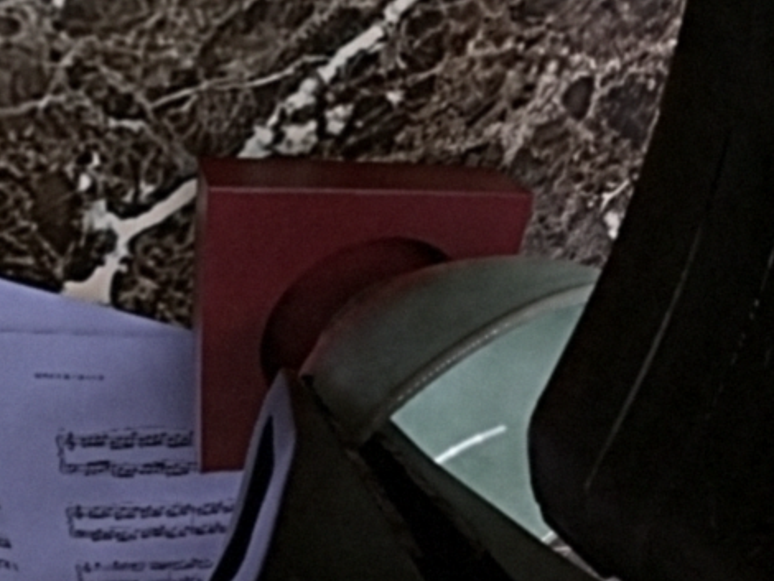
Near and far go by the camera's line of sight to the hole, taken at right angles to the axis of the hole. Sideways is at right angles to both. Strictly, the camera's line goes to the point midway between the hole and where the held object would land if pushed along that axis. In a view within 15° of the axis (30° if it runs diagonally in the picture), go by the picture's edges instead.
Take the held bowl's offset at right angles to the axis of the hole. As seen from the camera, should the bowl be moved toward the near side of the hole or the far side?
far
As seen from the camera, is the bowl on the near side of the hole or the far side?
near
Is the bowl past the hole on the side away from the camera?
No
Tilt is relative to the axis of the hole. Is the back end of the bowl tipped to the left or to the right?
right
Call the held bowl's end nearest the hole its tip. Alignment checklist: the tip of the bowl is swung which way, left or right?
left
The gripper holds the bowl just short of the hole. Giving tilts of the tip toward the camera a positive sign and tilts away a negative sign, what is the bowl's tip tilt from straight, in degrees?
+4°
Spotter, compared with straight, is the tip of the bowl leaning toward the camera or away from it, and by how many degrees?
Toward the camera, 4°
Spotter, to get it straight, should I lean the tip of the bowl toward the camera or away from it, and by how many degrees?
Away from the camera, 4°
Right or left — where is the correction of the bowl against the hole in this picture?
Left
